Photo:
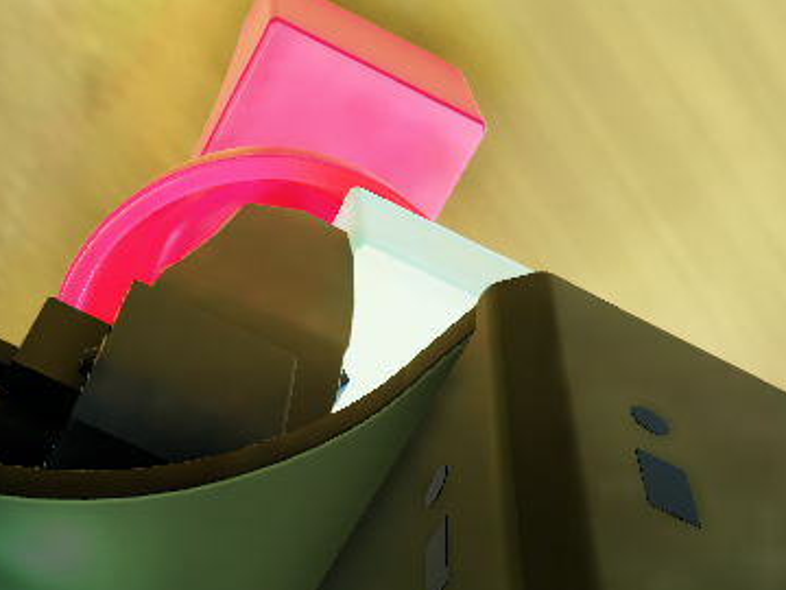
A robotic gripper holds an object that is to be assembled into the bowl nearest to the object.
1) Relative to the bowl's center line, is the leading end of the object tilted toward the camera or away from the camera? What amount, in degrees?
7.0° away
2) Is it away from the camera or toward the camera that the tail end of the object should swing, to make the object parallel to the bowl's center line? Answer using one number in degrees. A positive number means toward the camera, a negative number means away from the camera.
-7.0
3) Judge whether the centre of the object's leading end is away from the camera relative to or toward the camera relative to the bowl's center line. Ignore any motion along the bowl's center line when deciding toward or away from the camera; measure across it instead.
toward
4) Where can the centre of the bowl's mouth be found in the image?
(269, 365)
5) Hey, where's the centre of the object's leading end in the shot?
(400, 327)
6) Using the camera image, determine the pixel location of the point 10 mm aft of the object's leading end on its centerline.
(405, 358)
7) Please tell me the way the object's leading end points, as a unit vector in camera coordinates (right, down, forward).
[-0.06, -0.28, 0.96]
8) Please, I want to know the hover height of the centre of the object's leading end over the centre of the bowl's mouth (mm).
3.4
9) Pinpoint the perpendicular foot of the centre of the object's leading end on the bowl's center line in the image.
(269, 379)
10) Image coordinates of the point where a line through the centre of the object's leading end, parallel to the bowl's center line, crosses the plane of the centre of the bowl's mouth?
(397, 314)
